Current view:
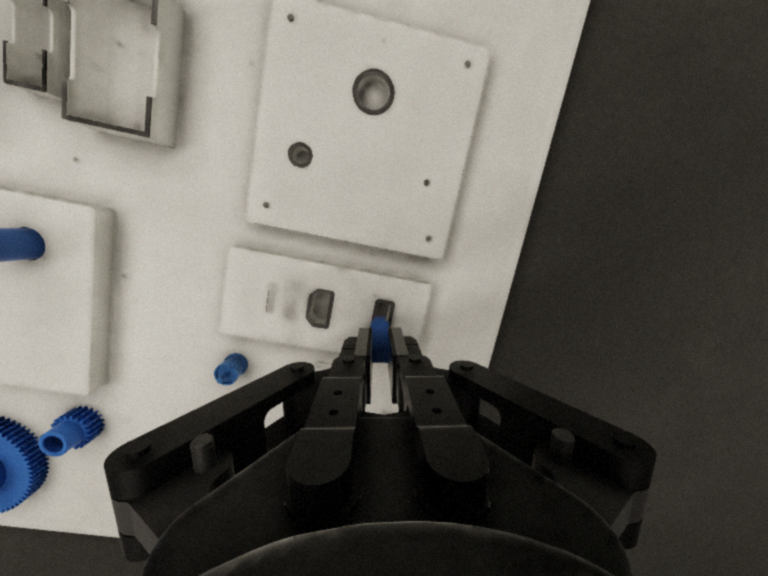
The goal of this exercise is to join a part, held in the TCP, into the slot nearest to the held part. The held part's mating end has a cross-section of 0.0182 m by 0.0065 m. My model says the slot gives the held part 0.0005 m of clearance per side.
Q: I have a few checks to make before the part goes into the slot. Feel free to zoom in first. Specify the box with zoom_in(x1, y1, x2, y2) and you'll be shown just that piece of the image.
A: zoom_in(330, 270, 430, 370)
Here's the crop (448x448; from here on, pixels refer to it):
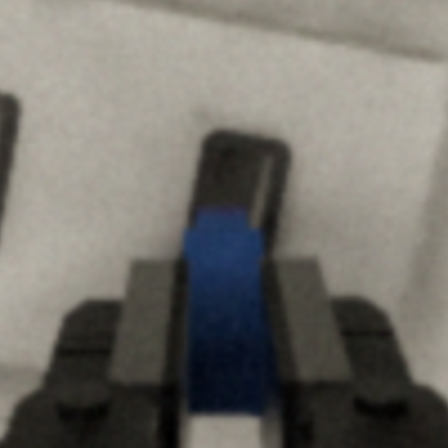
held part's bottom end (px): (221, 271)
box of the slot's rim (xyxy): [190, 145, 275, 295]
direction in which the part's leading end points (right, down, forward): [-0.03, -0.31, 0.95]
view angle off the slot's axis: 17°
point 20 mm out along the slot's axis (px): (241, 270)
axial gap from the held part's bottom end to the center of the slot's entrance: 3.7 mm
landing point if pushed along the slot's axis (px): (220, 262)
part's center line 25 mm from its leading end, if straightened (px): (230, 343)

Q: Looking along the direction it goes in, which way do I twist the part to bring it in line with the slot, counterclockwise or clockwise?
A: Twist it 11° clockwise.

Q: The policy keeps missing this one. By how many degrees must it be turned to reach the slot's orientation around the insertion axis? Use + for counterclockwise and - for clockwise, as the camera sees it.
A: -11°

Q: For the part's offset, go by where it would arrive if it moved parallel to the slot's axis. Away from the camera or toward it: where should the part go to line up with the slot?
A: Toward it

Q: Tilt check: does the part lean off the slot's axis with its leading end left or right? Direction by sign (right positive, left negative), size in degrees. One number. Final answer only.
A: 3

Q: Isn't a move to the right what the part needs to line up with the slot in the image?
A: Yes

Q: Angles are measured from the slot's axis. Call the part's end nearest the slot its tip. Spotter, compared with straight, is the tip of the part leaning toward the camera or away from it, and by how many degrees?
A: Toward the camera, 7°

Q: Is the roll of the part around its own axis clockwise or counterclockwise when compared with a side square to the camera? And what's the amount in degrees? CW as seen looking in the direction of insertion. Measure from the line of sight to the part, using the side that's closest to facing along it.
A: clockwise, 2°
